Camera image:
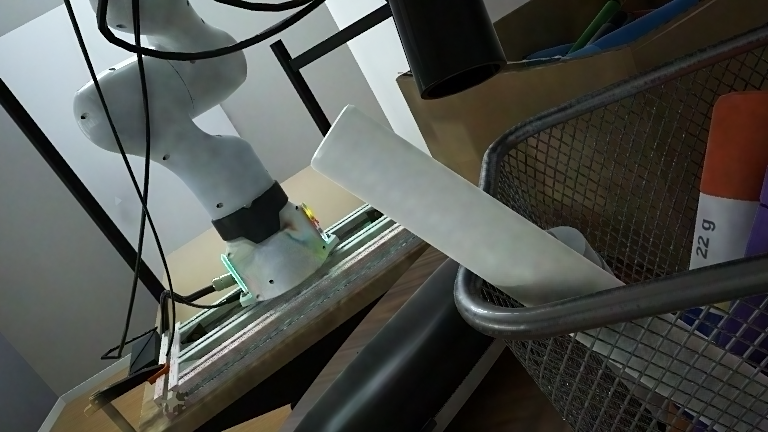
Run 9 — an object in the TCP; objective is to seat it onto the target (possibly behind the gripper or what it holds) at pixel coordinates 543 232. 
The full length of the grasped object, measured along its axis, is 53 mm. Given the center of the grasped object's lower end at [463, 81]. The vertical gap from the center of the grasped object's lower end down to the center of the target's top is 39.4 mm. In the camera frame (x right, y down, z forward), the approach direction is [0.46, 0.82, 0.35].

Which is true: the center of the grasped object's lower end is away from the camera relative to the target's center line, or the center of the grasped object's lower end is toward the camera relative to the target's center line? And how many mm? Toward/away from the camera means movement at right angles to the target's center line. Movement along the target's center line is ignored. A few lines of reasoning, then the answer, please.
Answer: Lower end at [463, 81], target at [543, 232]
Gap along the axis ≈ 39.4 mm
Pushed straight on, it lands at [533, 237]
Its miss has a component of 1.3 px toward the camera
Scale that way ≈ 2.15 px/mm
Offset = 1.3 / 2.15 = 0.6 mm
Answer: 0.6 mm toward
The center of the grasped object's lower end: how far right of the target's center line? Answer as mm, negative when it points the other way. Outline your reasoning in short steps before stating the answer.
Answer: Lower end at [463, 81], target at [543, 232]
Gap along the axis ≈ 39.4 mm
Pushed straight on, it lands at [533, 237]
Its miss has a component of 11.7 px left
Scale that way ≈ 4.51 px/mm
Offset = 11.7 / 4.51 = 2.6 mm
Answer: -2.6
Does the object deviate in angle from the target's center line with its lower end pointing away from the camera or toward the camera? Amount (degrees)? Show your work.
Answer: If it were straight, the object would be seen about 79° from end-on
It's seen about 103° from end-on
Its top leans 103 - 79 = 24° away from the camera, so its lower end points toward the camera
Answer: 24° toward
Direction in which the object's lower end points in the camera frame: [0.33, 0.94, -0.04]
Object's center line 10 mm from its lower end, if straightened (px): [443, 35]
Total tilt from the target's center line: 25°
